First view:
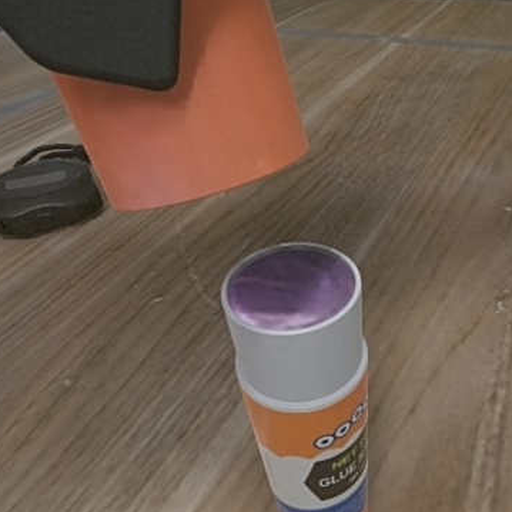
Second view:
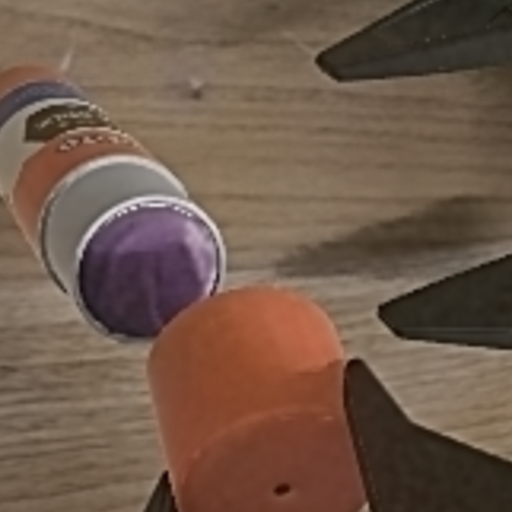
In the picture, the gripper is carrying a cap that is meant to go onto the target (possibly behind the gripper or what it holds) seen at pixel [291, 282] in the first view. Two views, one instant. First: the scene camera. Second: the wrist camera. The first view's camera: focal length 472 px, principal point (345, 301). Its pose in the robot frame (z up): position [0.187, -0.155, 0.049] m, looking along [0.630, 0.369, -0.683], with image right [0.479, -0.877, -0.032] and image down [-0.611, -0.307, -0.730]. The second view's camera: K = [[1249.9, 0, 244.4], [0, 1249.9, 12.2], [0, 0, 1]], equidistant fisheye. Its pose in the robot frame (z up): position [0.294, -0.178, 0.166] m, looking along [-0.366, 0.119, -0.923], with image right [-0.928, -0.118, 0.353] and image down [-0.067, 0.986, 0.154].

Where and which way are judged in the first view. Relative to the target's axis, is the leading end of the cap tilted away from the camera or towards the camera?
towards
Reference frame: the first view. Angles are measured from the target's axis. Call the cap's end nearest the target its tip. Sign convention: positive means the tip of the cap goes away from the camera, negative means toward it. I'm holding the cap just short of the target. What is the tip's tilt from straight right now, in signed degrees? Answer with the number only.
-16.1
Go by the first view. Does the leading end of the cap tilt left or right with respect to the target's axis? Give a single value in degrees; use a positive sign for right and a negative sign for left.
+7.7
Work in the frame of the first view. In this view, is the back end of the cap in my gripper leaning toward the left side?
Yes
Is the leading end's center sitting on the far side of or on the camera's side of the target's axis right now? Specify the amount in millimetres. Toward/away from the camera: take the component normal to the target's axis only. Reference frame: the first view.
camera's side, 2 mm
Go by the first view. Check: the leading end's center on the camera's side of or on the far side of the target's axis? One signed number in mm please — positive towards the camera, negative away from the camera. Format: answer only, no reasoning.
+2
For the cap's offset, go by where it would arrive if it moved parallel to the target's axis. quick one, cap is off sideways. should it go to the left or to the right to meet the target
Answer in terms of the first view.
to the right
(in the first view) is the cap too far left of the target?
yes
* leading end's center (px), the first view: (213, 173)
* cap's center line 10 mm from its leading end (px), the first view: (184, 95)
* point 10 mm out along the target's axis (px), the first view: (284, 235)
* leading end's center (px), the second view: (242, 363)
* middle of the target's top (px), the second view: (150, 272)
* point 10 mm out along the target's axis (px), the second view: (170, 296)
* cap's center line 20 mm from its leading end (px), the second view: (274, 463)
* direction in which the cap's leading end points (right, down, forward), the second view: [-0.20, -0.42, 0.89]
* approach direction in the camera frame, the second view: [-0.35, -0.15, 0.92]
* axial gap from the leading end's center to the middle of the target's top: 23 mm
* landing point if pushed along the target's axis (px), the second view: (190, 302)
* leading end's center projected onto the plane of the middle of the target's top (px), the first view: (243, 298)
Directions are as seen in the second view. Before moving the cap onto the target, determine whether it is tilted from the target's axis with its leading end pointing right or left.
right
